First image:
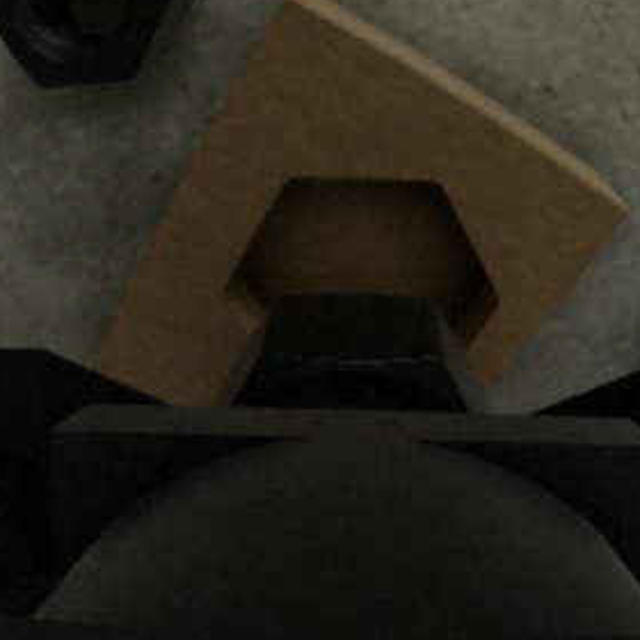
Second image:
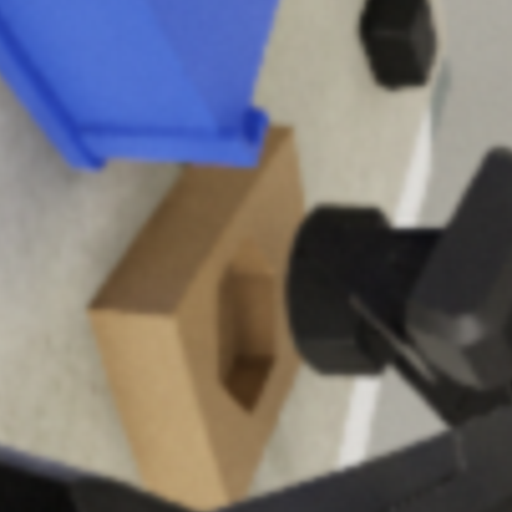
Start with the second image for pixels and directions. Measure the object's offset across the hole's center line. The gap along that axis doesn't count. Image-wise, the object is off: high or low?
High
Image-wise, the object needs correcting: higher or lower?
Lower
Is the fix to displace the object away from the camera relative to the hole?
No
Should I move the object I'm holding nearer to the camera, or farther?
I should move it nearer.
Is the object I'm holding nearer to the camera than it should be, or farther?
It's farther than it should be.
